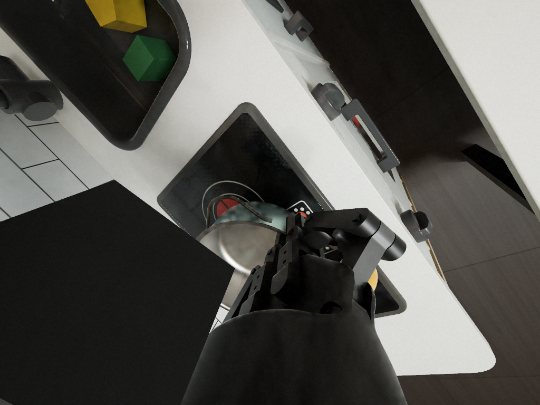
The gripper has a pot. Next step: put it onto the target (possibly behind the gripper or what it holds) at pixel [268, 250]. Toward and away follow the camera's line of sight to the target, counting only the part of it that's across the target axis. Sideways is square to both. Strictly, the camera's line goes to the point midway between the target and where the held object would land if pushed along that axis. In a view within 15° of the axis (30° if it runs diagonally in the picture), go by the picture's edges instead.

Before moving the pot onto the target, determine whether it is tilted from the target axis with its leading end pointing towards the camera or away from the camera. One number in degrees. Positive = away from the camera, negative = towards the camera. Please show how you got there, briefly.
If it were straight, the pot would be seen about 44° from end-on
It's seen about 40° from end-on
Its rear end leans 44 - 40 = 4° towards the camera, so its leading end points away from the camera
So: 4
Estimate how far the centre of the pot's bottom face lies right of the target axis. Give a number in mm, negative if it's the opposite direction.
-10.6
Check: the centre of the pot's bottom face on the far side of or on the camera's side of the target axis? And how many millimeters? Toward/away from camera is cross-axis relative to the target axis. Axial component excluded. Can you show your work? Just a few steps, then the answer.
Leading end at (262, 241), target at (268, 250)
Gap along the axis ≈ 14.1 mm
Pushed straight on, it lands at (266, 234)
Its miss has a component of 12.8 px towards the camera
Scale that way ≈ 0.62 px/mm
Offset = 12.8 / 0.62 = 20.6 mm
So: camera's side, 20.6 mm
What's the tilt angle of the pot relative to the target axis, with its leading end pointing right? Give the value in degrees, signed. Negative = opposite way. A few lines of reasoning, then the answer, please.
Leading end at (262, 241)
30 mm back along its center line: (256, 260)
If it were straight, that would be at (251, 260)
The difference has a component of 4.7 px right
At about 1.01 px/mm, that's 4.7 / 1.01 = 4.7 mm
Its rear end leans asin(4.7 / 30) = 9° that way, so its leading end points left
So: -9
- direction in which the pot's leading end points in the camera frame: [0.17, -0.47, 0.87]
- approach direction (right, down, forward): [0.34, -0.46, 0.82]
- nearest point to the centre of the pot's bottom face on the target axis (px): (264, 258)
